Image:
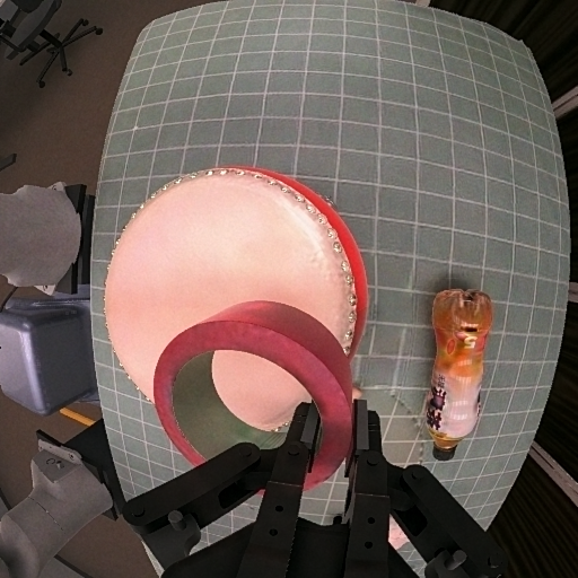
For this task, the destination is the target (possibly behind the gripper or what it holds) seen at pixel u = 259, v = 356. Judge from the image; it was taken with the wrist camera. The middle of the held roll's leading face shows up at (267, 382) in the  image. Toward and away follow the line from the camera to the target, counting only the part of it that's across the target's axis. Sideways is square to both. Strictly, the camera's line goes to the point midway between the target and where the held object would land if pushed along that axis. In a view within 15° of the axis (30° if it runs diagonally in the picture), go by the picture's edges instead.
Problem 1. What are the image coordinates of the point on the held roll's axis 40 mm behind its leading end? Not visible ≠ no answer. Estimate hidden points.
(245, 417)

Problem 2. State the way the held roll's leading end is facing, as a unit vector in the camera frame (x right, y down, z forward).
[0.21, -0.16, 0.97]

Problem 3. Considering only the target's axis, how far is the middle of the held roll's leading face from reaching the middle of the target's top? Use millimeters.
24.3 mm

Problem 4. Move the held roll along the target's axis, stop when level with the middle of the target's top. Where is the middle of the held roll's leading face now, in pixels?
(273, 368)

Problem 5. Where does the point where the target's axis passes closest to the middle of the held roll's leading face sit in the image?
(251, 368)

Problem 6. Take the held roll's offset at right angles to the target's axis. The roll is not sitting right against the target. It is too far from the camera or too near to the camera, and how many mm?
Too far from the camera, by 2.8 mm.

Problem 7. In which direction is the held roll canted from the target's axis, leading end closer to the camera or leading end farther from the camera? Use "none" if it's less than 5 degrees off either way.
Closer

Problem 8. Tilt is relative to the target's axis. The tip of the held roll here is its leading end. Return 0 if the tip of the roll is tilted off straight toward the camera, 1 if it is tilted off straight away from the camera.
0
